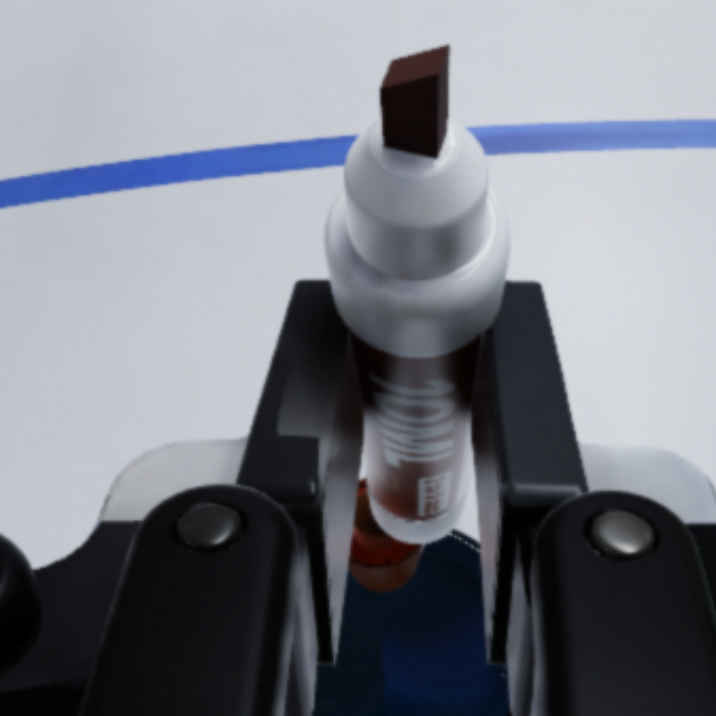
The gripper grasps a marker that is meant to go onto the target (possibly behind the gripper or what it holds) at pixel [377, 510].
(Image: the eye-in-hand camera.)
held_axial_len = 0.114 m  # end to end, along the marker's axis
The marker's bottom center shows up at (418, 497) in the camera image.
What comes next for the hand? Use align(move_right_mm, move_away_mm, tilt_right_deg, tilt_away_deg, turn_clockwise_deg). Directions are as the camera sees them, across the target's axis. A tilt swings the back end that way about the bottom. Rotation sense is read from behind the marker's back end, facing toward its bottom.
align(-7.5, -1.7, 0, 7, 0)

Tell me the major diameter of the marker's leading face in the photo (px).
96 px

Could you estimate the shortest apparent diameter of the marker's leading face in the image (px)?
92 px

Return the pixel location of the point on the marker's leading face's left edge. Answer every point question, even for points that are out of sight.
(369, 500)

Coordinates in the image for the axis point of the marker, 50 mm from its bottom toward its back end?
(418, 395)

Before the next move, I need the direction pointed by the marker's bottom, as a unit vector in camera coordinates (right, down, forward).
[0.08, 0.35, 0.93]

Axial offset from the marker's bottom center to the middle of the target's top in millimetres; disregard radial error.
1 mm

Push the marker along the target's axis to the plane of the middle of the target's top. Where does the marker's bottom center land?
(418, 499)

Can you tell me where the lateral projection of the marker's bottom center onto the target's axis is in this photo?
(377, 507)
